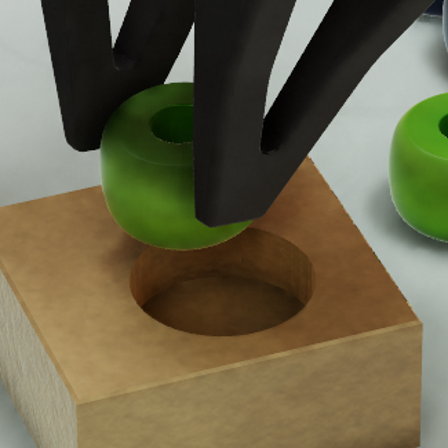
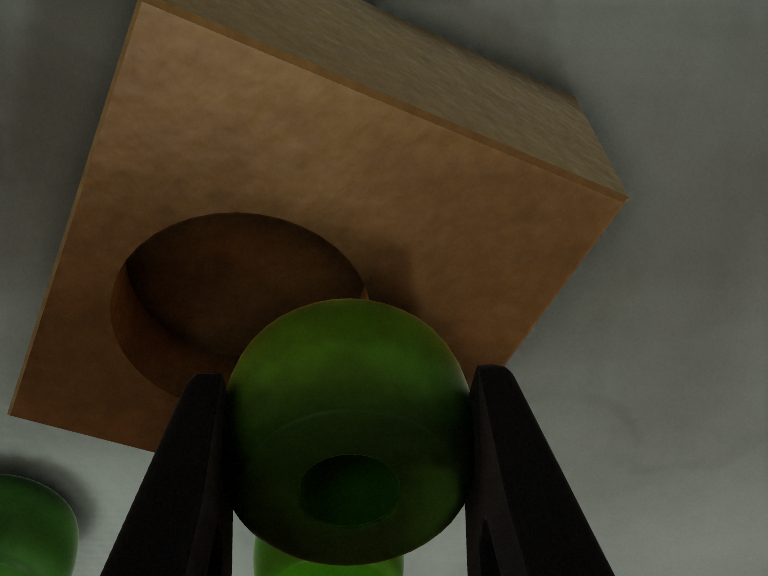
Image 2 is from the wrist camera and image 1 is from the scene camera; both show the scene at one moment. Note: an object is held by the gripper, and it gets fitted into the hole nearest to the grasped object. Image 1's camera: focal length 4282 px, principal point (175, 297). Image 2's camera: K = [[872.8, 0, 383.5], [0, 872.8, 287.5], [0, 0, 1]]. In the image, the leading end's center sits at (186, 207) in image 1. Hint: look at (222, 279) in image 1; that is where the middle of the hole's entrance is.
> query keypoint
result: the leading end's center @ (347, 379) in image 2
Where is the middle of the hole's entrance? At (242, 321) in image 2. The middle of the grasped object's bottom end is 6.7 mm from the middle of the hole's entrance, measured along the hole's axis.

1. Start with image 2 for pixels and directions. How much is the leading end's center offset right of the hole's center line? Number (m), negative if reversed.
0.0129
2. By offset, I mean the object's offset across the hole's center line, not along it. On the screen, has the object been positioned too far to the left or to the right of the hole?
It has been positioned too far to the right.
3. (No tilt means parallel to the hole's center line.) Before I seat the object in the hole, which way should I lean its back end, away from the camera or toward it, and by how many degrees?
Away from the camera, by 4 degrees.
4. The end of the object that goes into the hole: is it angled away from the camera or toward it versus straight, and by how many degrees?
Away from the camera, 4°
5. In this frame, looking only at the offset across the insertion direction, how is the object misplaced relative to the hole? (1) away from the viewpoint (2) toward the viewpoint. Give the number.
1
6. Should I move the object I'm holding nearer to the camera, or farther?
I should move it nearer.
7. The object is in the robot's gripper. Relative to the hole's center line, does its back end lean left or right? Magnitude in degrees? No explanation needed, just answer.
1° left
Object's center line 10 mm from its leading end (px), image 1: (183, 162)
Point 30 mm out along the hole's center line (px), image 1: (220, 135)
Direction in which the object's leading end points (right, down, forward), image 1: [0.06, 0.76, 0.65]
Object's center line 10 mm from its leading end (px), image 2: (348, 436)
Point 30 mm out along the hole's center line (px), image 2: (222, 519)
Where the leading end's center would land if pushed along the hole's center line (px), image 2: (345, 343)
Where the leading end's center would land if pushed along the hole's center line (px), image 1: (187, 239)
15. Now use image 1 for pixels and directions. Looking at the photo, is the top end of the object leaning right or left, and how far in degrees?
Left, 2°
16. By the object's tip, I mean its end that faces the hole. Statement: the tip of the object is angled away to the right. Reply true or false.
true
